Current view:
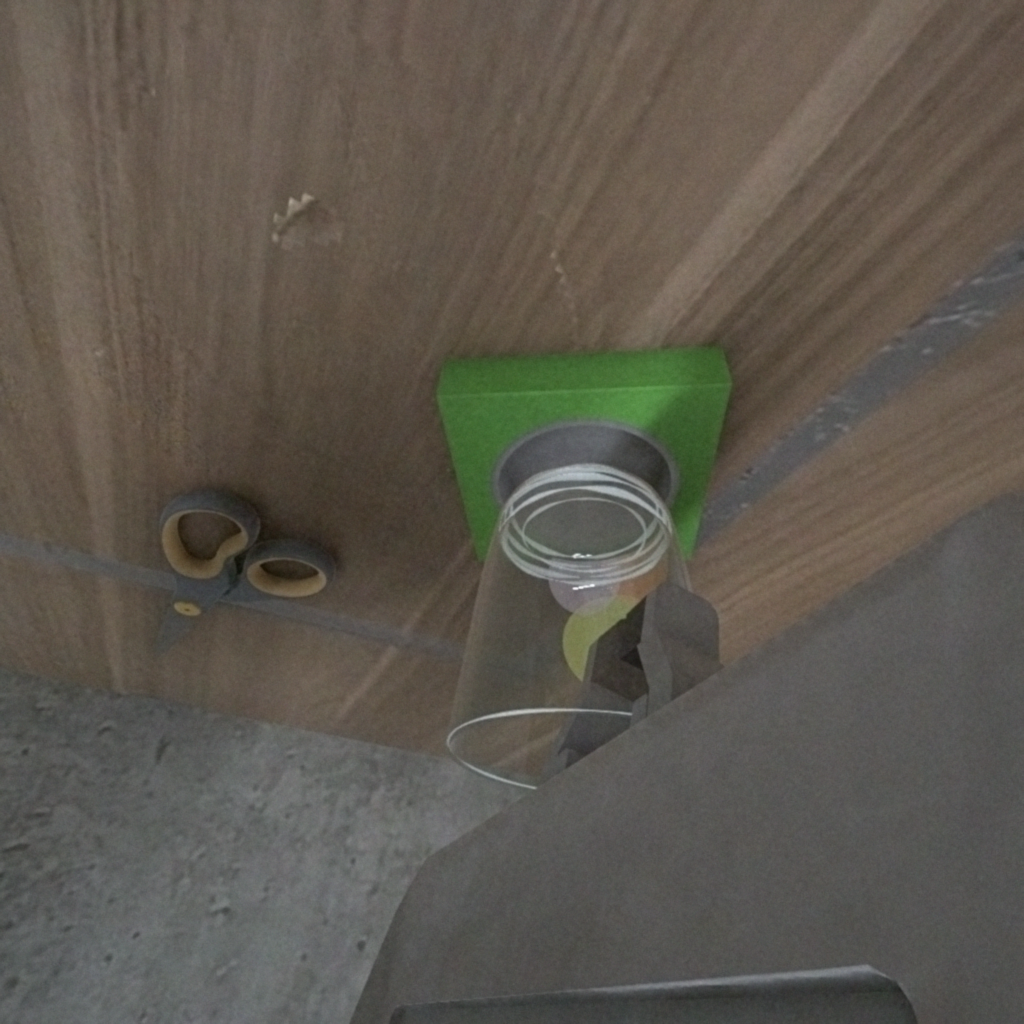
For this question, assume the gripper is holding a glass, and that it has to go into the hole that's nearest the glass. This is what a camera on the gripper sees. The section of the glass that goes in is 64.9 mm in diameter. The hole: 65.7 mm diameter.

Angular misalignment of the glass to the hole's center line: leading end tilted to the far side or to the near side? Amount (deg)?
0°
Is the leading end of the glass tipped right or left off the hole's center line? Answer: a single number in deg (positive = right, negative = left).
1
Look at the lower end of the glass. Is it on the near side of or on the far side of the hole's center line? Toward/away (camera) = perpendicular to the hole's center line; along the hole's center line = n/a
Far side
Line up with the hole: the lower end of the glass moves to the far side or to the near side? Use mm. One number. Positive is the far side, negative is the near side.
-2
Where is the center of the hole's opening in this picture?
(583, 488)
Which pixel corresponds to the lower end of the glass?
(583, 511)
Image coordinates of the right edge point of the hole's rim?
(671, 486)
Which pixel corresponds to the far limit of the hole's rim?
(585, 539)
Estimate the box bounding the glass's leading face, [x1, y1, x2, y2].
[510, 460, 659, 553]
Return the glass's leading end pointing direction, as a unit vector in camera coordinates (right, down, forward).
[0.08, -0.78, 0.62]
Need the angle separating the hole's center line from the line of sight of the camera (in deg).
49
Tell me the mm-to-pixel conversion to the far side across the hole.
1.7
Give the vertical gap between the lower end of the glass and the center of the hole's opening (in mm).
10
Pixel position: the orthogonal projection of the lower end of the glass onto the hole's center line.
(584, 509)
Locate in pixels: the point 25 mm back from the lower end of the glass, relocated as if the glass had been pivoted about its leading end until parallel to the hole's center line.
(585, 567)
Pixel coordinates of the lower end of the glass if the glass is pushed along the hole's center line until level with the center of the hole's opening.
(583, 491)
